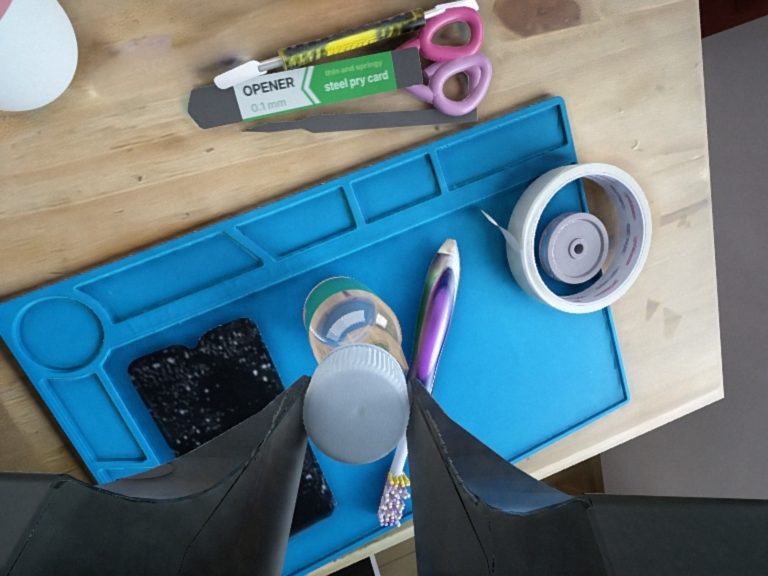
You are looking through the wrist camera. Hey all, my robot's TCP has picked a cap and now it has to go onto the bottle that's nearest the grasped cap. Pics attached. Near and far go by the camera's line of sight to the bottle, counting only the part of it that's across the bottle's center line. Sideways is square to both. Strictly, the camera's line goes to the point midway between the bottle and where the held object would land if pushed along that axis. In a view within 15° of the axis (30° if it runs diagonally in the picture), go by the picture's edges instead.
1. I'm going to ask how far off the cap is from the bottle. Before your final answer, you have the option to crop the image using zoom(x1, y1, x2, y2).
zoom(240, 240, 480, 480)
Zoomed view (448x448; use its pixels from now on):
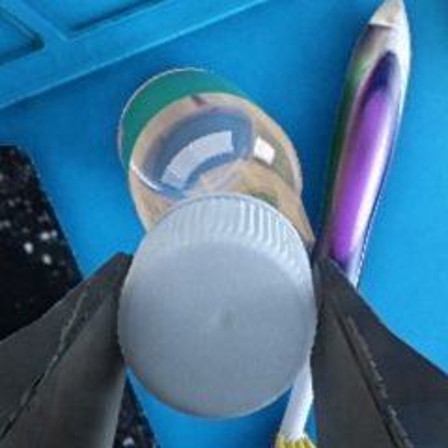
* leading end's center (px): (222, 276)
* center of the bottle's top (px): (256, 243)
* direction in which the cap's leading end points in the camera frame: [-0.02, -0.11, 0.99]
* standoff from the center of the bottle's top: 27 mm
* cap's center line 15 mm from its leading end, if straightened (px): (240, 314)
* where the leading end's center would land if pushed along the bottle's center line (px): (196, 224)
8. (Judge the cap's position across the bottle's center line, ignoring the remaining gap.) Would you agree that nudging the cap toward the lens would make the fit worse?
Yes
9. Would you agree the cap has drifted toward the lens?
Yes
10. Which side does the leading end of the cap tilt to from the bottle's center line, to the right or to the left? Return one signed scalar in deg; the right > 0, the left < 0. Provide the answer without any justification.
10
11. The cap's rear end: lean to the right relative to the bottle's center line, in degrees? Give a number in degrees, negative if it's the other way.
-10
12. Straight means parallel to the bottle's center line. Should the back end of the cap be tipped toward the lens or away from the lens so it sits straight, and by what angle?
Away from the lens, 11°
